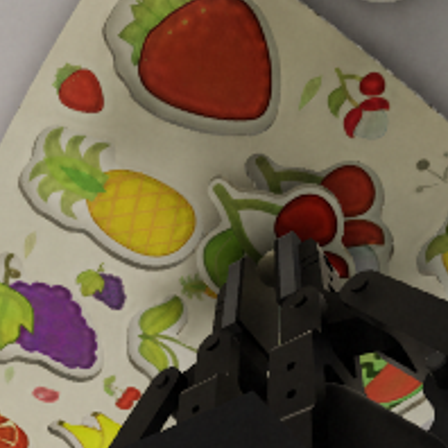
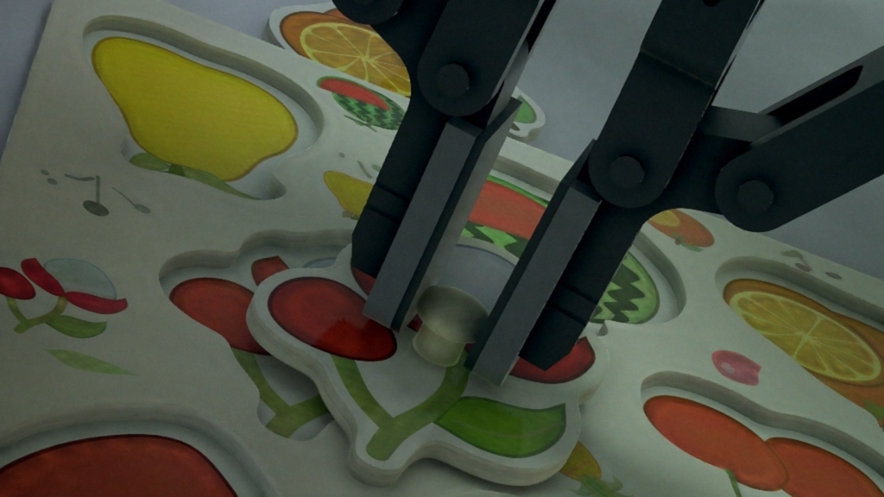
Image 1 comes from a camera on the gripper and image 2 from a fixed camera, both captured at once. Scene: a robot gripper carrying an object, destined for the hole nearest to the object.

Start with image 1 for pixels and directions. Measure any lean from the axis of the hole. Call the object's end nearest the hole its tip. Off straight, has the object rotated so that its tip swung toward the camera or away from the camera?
Away from the camera
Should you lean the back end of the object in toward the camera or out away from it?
away
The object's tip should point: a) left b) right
a
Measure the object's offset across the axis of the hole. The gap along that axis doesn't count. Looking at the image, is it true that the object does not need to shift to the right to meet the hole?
No
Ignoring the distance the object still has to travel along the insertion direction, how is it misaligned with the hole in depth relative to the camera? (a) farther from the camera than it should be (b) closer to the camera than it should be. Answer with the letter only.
a
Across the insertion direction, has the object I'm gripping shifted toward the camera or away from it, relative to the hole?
It has shifted away from the camera.
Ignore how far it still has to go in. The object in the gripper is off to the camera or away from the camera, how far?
Away from the camera, 5.8 mm.
